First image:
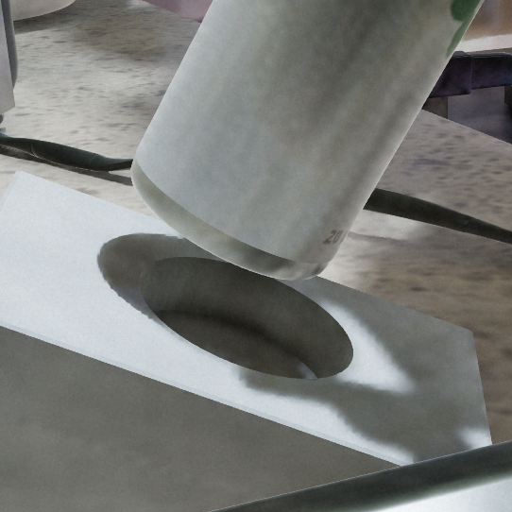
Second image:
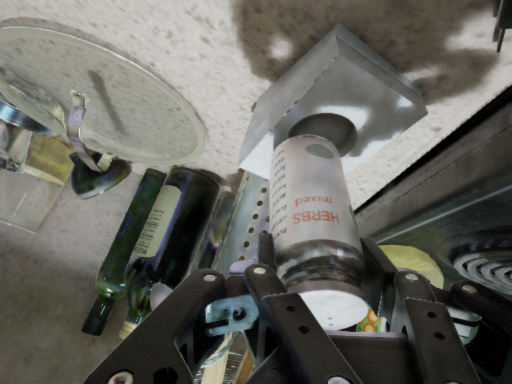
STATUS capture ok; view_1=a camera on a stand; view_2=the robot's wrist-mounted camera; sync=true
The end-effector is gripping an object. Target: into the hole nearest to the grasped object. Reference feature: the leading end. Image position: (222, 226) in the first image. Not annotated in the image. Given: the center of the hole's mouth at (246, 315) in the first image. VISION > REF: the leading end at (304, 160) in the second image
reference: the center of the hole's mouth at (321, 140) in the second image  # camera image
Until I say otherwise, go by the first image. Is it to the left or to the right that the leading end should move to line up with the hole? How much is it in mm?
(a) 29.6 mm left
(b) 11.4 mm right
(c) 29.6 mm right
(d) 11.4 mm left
b
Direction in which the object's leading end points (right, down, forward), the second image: [0.03, -0.71, 0.71]

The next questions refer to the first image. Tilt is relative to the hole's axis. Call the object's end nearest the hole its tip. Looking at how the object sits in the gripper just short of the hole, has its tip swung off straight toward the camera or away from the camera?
Its tip has swung 5° toward the camera.

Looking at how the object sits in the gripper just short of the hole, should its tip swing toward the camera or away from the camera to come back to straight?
Its tip should swing 5° away from the camera.
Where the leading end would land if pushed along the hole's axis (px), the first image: (200, 283)
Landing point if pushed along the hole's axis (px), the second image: (303, 145)
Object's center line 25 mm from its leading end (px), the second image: (307, 186)
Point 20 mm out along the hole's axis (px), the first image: (281, 230)
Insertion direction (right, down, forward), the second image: [0.04, -0.80, 0.60]

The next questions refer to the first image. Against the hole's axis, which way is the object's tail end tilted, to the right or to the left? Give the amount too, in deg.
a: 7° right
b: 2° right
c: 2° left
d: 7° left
a
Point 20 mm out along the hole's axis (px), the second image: (324, 162)
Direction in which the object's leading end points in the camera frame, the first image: [-0.44, 0.81, 0.39]

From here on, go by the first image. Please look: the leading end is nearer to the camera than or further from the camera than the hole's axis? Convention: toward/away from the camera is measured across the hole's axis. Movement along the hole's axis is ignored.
Further

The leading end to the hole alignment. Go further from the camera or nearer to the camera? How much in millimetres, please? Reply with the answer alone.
6.1 mm nearer

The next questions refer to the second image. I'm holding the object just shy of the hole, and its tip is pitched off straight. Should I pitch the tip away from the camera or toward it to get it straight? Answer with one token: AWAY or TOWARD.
TOWARD

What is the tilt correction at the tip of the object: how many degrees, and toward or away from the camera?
8° toward the camera
